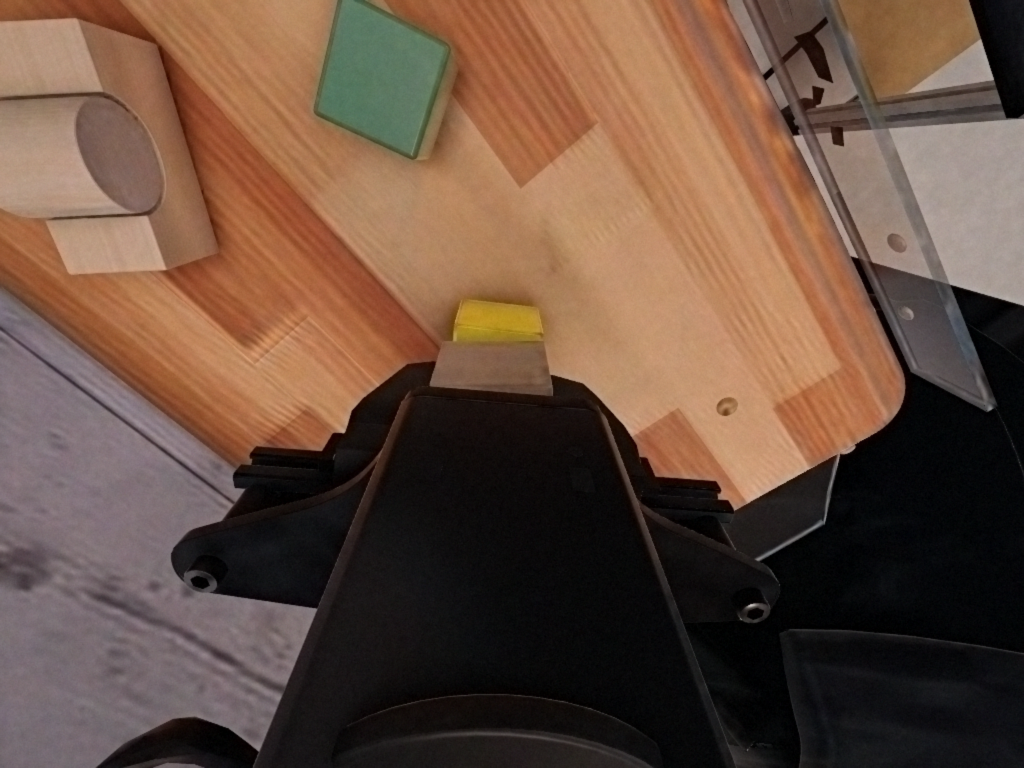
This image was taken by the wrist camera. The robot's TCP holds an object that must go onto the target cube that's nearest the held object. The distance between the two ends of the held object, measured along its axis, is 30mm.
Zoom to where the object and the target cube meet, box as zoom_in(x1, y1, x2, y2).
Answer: zoom_in(410, 300, 580, 470)
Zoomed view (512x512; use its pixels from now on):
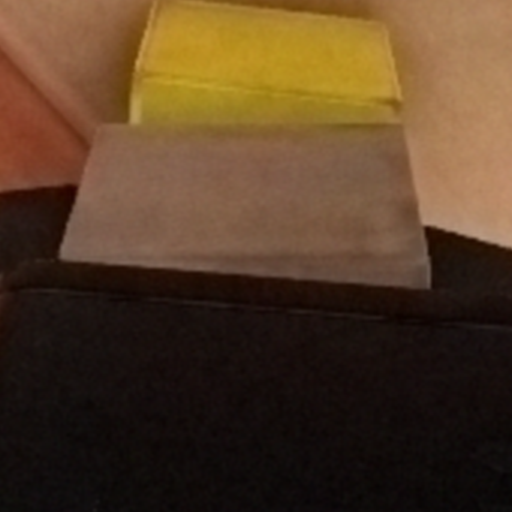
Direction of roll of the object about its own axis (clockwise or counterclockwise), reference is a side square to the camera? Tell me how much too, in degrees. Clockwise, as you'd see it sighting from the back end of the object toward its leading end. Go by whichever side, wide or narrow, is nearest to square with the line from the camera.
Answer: 3° counterclockwise
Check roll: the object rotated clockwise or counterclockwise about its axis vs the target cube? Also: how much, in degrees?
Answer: 7° counterclockwise
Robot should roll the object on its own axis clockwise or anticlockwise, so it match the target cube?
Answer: clockwise
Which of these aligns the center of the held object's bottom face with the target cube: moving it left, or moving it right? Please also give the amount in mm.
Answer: 0.0 mm
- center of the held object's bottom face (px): (253, 252)
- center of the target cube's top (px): (255, 209)
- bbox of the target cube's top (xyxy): [113, 70, 406, 336]
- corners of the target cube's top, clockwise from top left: (130, 70), (406, 100), (368, 336), (113, 311)
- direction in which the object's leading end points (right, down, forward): [-0.01, -0.46, 0.89]
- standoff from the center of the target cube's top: 11.7 mm
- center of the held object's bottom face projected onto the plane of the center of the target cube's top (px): (255, 206)
